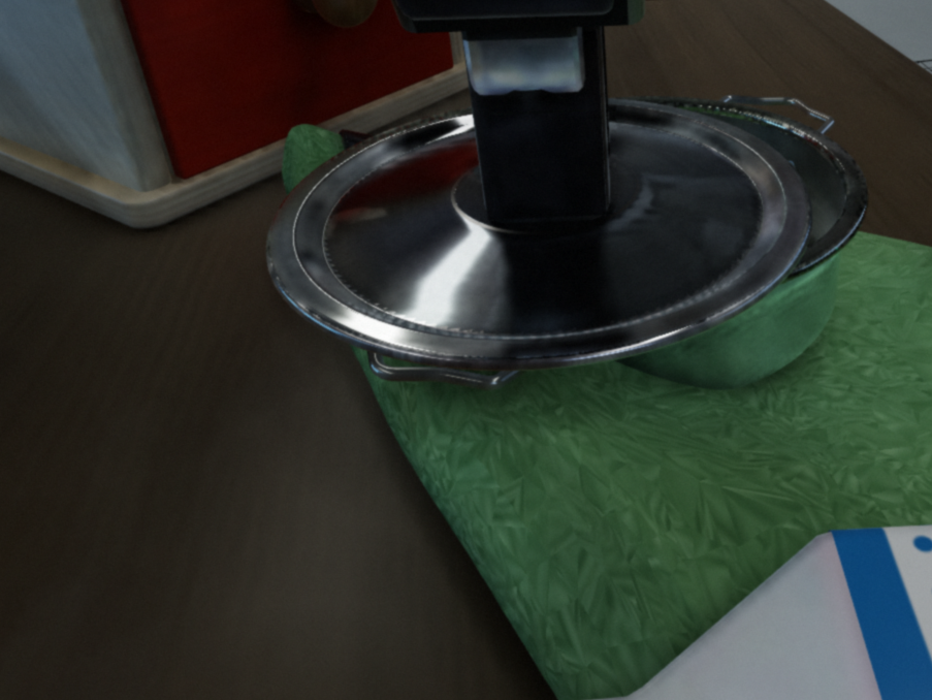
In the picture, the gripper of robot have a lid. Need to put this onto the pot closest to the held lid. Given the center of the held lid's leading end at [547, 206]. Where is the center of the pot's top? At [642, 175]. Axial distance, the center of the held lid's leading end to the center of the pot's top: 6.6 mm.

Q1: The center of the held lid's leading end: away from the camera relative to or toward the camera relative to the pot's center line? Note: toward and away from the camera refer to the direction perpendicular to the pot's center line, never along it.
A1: toward
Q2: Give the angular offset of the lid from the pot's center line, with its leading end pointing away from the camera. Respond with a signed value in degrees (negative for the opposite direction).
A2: 1
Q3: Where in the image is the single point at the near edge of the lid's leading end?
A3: [538, 376]
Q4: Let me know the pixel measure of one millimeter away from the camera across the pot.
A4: 2.0
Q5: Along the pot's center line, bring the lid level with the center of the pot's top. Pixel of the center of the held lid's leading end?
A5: [550, 236]
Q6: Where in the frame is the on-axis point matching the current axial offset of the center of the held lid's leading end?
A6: [641, 147]
